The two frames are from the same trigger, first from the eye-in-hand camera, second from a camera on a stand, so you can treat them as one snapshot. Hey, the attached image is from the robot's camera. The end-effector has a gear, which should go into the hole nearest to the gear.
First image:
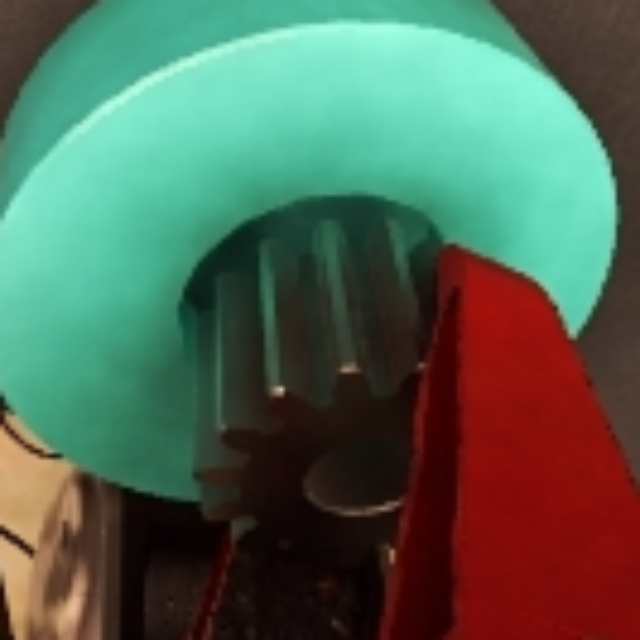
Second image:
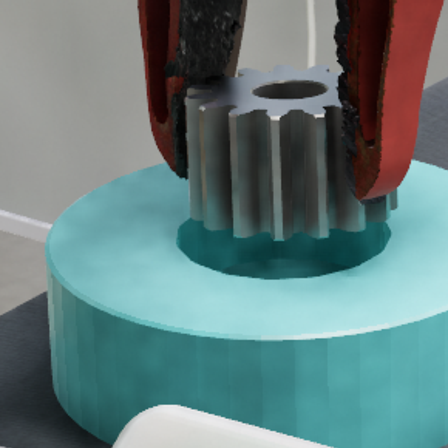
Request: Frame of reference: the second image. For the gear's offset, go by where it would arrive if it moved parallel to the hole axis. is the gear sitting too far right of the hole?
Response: yes
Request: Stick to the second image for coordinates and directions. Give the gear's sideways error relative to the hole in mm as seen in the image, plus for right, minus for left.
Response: +2.2 mm
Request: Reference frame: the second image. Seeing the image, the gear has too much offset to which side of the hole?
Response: The right
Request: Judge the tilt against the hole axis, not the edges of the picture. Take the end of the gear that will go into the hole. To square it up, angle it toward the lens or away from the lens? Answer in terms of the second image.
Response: Away from the lens
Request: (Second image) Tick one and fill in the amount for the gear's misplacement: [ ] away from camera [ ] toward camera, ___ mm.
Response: Toward camera, 2.2 mm
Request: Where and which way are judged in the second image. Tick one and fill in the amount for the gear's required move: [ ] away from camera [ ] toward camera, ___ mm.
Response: Away from camera, 2.2 mm
